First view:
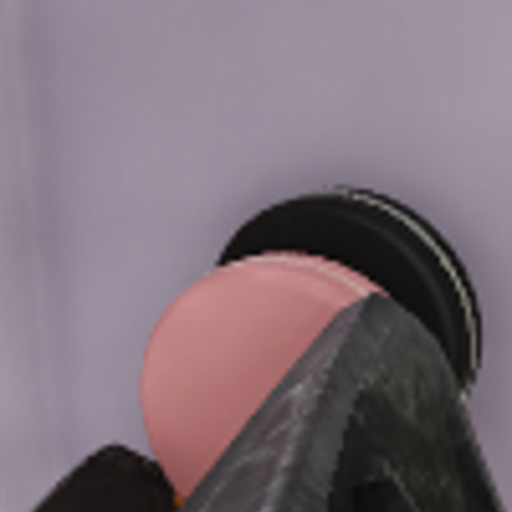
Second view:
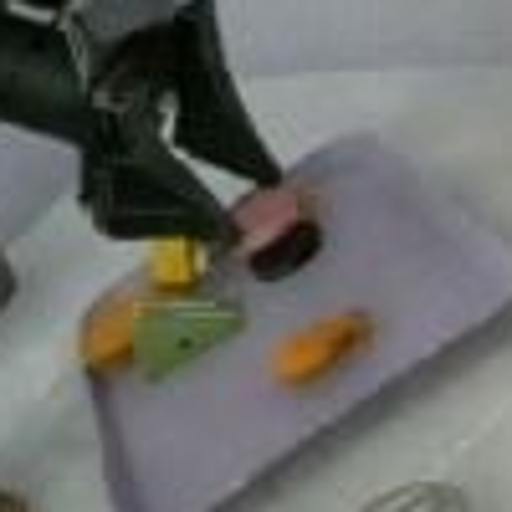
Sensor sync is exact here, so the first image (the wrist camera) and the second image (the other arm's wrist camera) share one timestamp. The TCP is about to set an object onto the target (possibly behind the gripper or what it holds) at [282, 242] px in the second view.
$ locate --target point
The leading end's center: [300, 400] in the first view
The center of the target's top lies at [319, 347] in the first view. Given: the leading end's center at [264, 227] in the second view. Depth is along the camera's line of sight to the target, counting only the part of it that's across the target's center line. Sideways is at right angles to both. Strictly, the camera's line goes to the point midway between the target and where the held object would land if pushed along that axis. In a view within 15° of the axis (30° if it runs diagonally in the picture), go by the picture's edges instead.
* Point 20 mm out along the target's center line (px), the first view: [251, 396]
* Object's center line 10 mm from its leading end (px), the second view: [256, 215]
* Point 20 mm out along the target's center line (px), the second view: [268, 215]
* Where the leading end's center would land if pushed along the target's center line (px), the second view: [274, 246]
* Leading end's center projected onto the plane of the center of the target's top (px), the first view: [345, 364]
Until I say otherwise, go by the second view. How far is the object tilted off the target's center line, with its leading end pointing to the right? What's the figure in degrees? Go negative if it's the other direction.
+5
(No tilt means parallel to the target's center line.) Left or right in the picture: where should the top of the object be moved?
Right
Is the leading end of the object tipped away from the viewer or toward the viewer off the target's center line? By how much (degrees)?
Away, 5°
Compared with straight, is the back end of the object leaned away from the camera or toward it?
Toward the camera
